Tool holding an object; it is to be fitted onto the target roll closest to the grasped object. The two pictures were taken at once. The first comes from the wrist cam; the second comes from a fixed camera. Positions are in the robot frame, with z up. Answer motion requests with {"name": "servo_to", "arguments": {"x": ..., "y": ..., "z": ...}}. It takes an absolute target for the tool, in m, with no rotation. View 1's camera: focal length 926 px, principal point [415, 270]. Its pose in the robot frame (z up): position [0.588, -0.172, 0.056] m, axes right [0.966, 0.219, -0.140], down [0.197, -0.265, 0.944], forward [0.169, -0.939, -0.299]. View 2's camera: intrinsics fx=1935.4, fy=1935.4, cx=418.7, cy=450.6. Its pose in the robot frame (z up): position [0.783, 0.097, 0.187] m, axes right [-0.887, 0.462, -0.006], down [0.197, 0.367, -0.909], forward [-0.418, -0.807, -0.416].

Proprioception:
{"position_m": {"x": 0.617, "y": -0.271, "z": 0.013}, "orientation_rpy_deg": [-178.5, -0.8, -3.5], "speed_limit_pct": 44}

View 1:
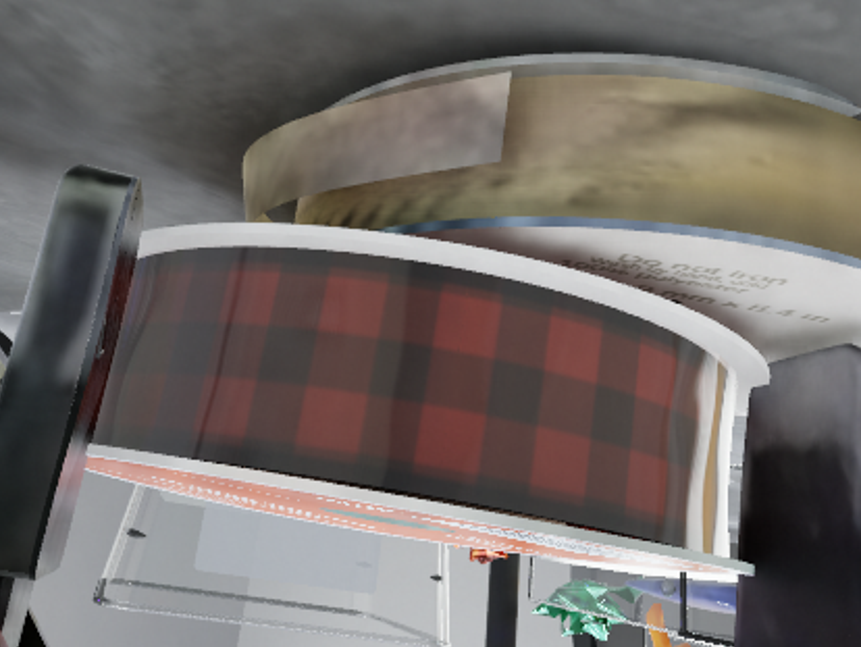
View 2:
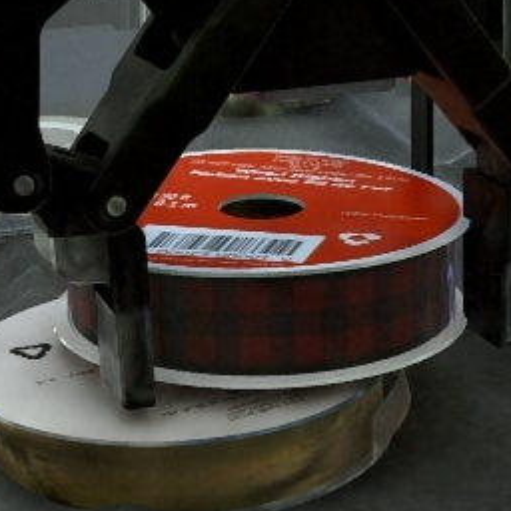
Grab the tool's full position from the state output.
{"x": 0.617, "y": -0.271, "z": 0.013}

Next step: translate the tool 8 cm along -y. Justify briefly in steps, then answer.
Now at {"x": 0.617, "y": -0.271, "z": 0.013}
Move by {"x": 0.000, "y": -0.080, "z": 0.000}
x: 0.617 + 0.000 = 0.617
y: -0.271 - 0.080 = -0.351
z: 0.013 + 0.000 = 0.013
Final answer: {"name": "servo_to", "arguments": {"x": 0.617, "y": -0.351, "z": 0.013}}
